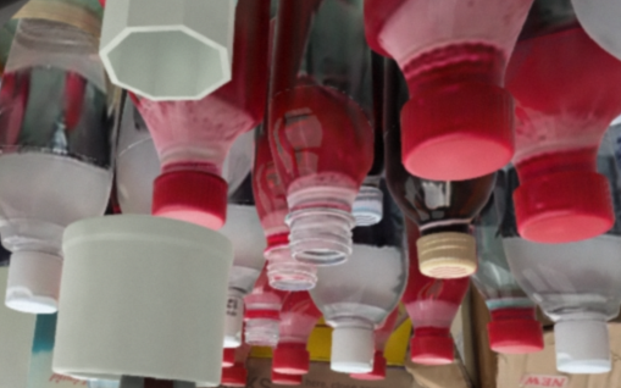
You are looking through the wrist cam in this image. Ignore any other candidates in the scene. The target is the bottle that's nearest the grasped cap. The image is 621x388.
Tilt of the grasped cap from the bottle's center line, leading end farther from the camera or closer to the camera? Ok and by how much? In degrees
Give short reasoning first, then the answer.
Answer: If it were straight, the grasped cap would be seen about 71° from end-on
It's seen about 75° from end-on
Its tail end leans 75 - 71 = 4° farther from the camera, so its leading end points closer to the camera
So: closer, 4°
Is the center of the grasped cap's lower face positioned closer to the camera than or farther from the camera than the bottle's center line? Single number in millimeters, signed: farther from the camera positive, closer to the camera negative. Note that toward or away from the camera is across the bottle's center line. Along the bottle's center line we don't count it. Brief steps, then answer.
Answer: Leading end at (149, 236), bottle at (165, 66)
Gap along the axis ≈ 32.3 mm
Pushed straight on, it lands at (164, 84)
Its miss has a component of 18.1 px farther from the camera
Scale that way ≈ 2.89 px/mm
Offset = 18.1 / 2.89 = 6.3 mm
So: 6.3
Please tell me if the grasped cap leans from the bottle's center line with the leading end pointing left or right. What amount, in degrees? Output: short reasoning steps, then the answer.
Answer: Leading end at (149, 236)
20 mm back along its center line: (139, 345)
If it were straight, that would be at (139, 344)
The difference has a component of 0.5 px right
At about 5.71 px/mm, that's 0.5 / 5.71 = 0.1 mm
Its tail end leans asin(0.1 / 20) = 0° that way
So: 0°
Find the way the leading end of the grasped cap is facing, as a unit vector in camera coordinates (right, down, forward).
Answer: [0.08, -0.96, 0.26]
